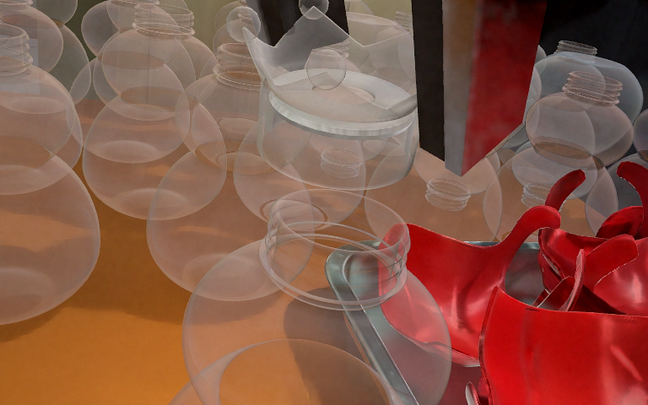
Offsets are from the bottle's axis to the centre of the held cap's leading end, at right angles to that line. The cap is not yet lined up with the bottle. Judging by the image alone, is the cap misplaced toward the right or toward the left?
Toward the left
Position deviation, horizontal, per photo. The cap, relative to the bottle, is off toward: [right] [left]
Left
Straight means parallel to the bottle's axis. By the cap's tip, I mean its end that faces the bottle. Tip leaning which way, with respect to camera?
Away from the camera.
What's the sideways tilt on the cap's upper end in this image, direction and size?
Left, 2°
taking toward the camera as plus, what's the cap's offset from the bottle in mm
+1.2 mm
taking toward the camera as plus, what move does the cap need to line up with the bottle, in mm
-1.2 mm
